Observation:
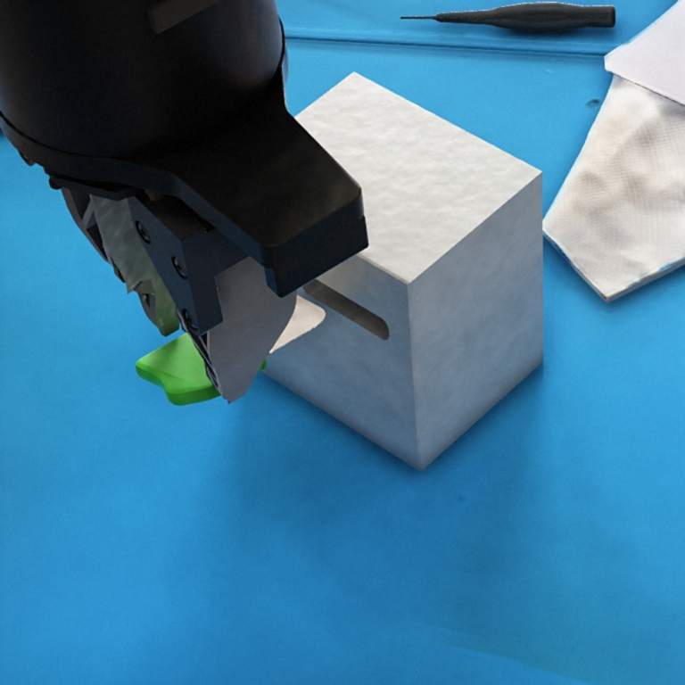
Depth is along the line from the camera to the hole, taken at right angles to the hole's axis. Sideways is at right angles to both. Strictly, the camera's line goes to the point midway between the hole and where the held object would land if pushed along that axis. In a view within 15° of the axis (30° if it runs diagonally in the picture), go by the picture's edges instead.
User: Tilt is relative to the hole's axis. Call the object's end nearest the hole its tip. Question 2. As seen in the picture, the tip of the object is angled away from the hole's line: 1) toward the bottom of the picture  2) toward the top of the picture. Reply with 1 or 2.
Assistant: 1
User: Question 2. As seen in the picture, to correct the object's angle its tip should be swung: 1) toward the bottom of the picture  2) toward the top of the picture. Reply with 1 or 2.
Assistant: 2
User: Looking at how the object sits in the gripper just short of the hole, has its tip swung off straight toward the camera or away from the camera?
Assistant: Its tip has swung 6° toward the camera.
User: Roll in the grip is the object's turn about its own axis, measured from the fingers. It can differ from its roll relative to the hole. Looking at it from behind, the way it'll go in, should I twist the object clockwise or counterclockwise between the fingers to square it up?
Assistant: clockwise
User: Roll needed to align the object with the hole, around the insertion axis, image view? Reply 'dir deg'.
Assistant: cw 17
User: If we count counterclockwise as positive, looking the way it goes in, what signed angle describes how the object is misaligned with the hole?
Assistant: 17°
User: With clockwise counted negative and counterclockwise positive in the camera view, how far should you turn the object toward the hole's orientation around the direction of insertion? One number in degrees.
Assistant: -17°
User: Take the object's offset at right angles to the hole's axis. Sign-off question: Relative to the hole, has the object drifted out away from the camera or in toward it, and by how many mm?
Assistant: Out away from the camera, 9 mm
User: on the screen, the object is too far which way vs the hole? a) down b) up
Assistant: b
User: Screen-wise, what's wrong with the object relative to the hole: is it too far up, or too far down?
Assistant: It's too far up on the screen.
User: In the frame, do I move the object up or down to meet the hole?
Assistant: down
